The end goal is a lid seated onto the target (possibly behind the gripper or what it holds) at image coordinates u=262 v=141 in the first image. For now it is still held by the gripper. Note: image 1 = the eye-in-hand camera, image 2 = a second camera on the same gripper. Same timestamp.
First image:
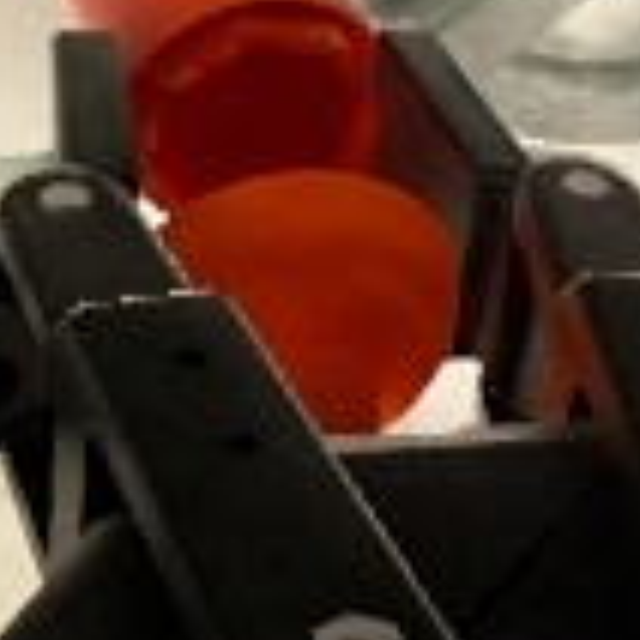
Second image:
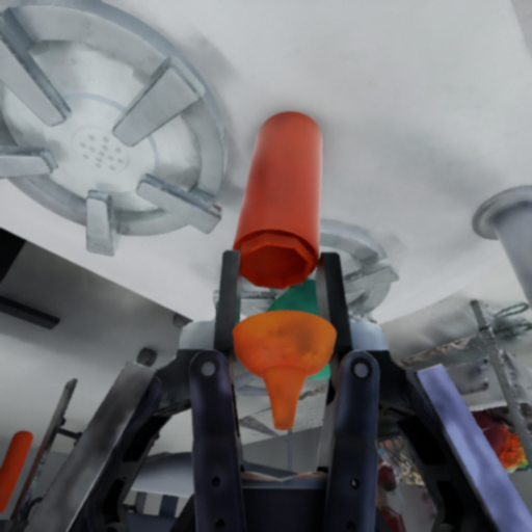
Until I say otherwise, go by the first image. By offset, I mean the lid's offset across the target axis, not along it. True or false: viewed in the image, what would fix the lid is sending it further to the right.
True
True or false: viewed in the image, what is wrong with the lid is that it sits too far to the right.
False
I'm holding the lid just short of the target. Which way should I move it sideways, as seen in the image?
Right.
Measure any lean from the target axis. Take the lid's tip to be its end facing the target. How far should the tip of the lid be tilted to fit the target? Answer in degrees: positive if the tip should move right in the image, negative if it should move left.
-3°
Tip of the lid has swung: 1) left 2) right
2
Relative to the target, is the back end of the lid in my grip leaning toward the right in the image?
No
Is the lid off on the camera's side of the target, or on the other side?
the camera's side
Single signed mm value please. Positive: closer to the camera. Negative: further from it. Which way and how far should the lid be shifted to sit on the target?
-3
